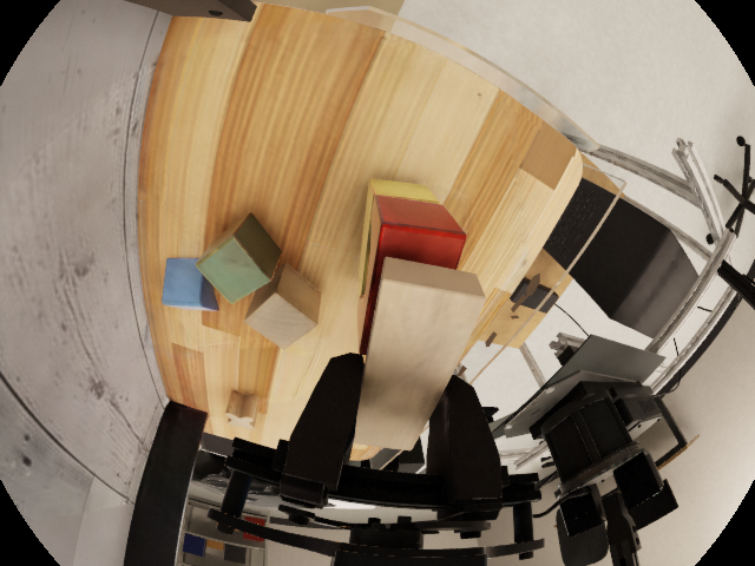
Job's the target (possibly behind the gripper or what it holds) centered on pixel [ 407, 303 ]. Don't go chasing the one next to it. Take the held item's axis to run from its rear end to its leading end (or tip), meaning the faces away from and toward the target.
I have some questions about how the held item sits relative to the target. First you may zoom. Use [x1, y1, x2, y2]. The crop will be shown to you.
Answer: [220, 200, 540, 520]
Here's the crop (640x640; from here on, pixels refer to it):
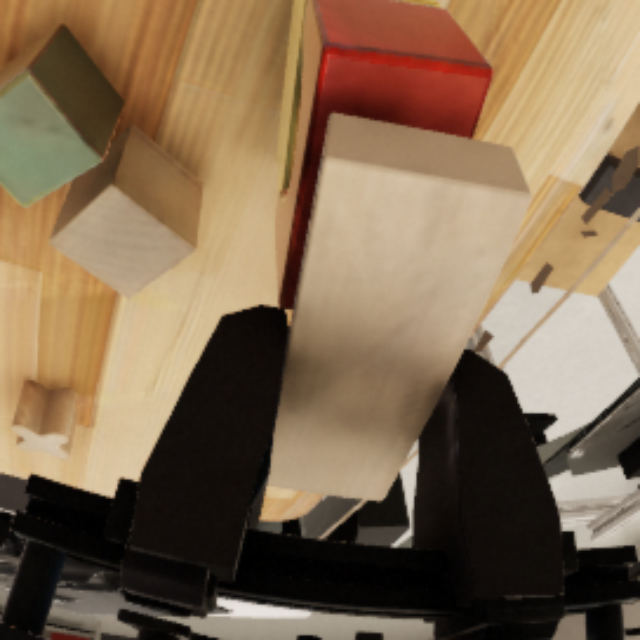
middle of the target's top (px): [375, 206]
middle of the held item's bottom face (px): [364, 330]
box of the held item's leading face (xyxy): [268, 109, 513, 453]
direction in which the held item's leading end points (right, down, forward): [0.09, -0.51, 0.85]
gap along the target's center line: 0.011 m
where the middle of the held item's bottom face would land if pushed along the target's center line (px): [357, 287]
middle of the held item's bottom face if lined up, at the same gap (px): [386, 248]

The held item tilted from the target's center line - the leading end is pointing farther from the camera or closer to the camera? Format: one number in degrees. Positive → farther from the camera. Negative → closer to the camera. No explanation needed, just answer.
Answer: +6

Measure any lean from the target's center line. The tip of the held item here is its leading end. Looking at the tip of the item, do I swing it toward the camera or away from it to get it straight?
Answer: Toward

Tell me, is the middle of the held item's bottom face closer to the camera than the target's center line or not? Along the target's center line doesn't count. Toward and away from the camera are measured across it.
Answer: no

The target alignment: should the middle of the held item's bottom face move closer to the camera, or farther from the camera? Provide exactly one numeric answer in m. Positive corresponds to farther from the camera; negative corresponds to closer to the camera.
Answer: -0.020

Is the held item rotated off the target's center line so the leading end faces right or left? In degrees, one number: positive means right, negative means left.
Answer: +9
